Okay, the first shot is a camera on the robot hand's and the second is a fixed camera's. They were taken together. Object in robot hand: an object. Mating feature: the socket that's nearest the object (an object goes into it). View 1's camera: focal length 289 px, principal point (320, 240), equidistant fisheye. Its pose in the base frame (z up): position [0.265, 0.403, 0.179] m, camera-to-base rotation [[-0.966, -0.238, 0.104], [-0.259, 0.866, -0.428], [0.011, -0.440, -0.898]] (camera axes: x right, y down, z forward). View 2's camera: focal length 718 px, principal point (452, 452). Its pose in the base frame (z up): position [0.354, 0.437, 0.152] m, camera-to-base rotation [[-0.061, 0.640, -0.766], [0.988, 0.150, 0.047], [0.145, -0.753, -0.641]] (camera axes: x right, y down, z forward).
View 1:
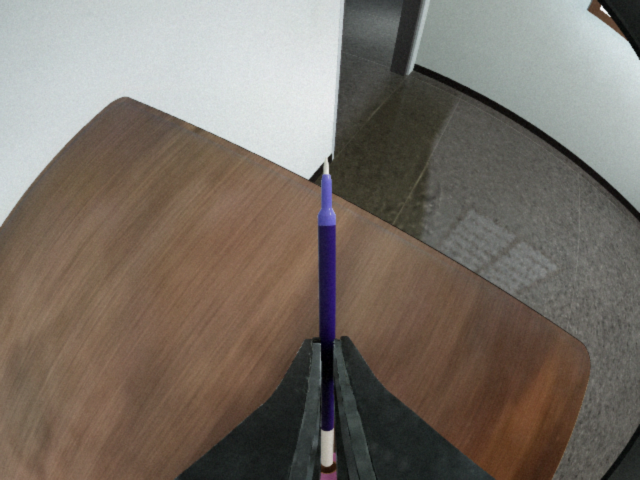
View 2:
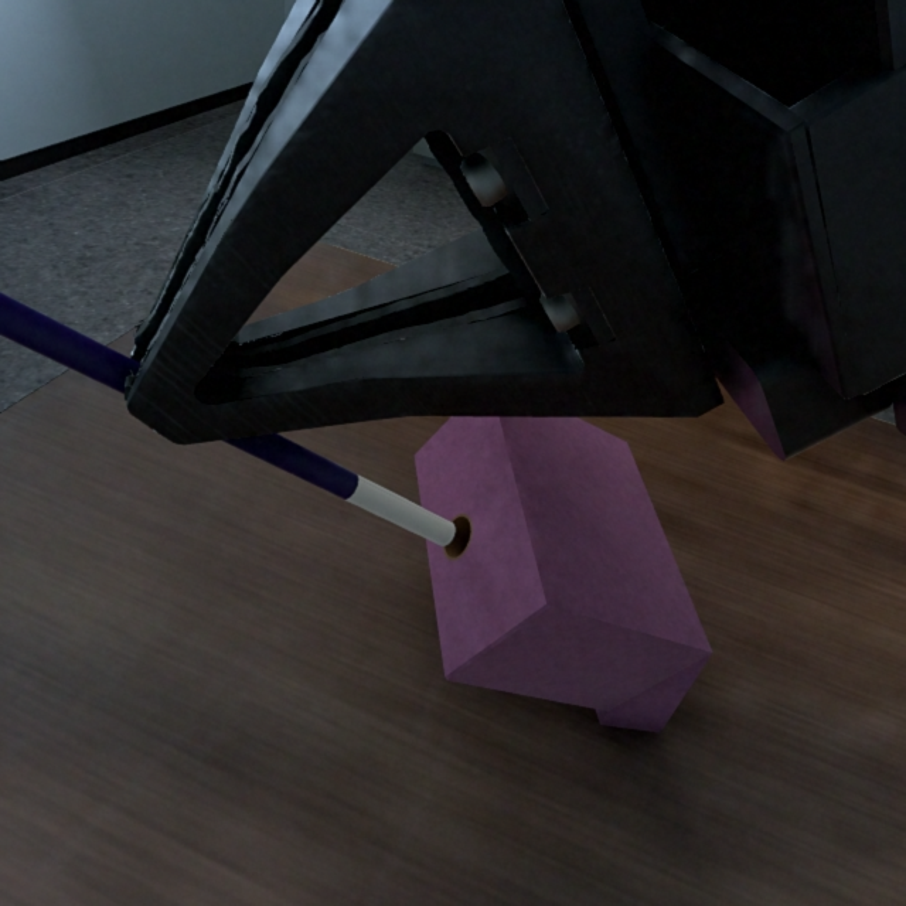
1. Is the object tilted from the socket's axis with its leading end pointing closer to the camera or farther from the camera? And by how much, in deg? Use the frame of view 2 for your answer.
Farther, 5.5°
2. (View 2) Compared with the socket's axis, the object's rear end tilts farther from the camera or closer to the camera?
Closer
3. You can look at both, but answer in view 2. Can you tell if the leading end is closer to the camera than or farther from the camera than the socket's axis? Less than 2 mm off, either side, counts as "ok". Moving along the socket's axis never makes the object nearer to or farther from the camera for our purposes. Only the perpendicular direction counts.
ok
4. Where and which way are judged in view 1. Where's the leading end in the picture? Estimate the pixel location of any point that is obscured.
(326, 462)
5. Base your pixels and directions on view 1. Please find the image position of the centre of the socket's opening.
(326, 466)
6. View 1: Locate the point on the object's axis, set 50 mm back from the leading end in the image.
(327, 383)
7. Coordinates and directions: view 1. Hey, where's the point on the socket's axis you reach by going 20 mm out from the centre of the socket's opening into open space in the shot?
(326, 436)
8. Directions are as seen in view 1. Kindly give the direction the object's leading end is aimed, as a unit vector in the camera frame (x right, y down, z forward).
[0.01, 0.99, 0.17]
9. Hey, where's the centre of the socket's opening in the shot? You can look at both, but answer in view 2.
(457, 536)
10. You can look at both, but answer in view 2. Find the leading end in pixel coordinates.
(446, 534)
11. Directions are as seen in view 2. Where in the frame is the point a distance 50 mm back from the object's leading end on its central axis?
(239, 431)
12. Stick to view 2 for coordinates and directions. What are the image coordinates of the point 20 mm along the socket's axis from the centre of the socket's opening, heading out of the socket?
(378, 510)
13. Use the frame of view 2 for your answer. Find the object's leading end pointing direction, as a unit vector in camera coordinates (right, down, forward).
[0.70, 0.41, 0.59]
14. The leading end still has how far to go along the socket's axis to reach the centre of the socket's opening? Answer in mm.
2.9 mm
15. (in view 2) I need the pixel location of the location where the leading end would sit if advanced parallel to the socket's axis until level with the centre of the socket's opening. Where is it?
(456, 537)
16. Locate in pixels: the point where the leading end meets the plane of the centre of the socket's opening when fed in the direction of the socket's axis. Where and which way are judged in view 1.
(326, 466)
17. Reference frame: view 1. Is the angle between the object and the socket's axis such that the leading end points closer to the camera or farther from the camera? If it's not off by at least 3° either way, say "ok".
Farther
